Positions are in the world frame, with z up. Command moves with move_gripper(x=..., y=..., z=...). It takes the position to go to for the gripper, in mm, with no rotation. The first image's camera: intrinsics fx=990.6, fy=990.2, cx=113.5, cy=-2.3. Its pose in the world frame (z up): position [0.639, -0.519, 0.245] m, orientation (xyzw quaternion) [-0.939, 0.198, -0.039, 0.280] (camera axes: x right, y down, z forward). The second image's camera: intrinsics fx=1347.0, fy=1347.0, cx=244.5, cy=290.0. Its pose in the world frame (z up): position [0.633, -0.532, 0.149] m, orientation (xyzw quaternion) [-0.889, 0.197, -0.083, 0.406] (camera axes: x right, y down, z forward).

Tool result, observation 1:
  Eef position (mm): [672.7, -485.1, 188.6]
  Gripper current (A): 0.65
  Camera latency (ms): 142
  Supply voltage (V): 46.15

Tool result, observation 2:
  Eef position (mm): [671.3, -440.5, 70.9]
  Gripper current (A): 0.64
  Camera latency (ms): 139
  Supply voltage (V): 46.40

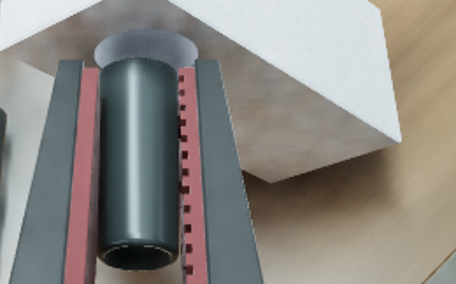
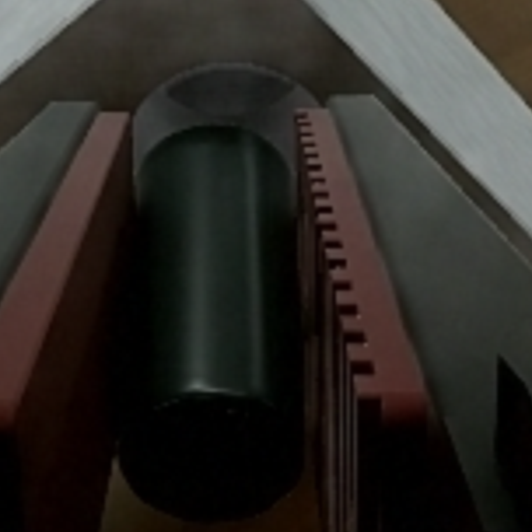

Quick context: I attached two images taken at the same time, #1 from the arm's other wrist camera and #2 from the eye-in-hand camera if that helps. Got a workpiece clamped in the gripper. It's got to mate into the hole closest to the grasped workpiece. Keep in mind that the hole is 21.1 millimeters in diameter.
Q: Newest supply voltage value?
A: 46.40 V
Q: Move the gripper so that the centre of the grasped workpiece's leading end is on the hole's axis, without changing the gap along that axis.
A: move_gripper(x=672.8, y=-441.1, z=73.2)
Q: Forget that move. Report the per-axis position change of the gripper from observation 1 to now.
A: [-1.4, 44.6, -117.7]
